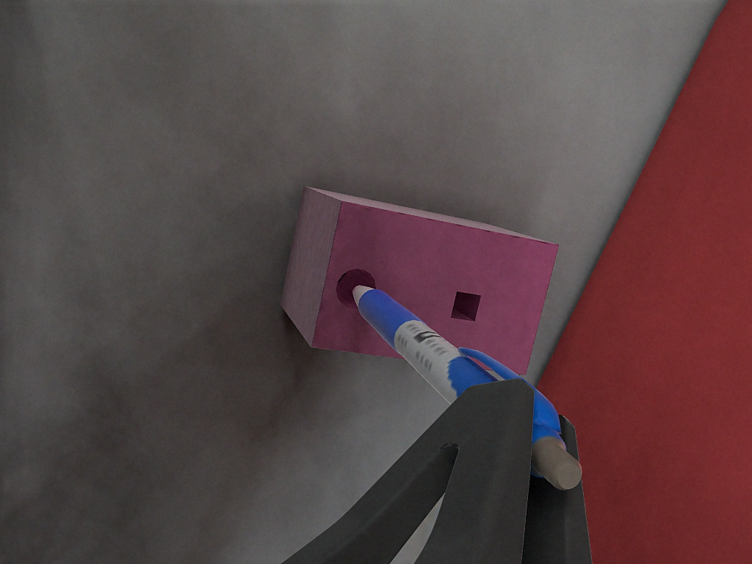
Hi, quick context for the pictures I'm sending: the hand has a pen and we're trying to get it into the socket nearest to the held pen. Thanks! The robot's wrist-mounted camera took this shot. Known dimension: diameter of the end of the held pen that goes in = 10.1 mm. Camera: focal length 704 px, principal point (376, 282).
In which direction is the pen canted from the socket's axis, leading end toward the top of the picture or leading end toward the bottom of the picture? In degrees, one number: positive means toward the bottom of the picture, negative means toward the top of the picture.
2
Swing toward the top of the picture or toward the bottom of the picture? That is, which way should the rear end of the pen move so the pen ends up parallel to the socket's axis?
down
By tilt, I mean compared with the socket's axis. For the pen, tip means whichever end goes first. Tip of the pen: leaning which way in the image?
Right
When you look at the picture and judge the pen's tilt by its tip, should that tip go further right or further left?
The tip should go further left.
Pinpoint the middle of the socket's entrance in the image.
(356, 288)
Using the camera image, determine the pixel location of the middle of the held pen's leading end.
(358, 291)
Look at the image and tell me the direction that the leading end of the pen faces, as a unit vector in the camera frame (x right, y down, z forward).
[-0.25, -0.18, 0.95]
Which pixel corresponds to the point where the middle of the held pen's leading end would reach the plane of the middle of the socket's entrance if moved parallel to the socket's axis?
(355, 289)
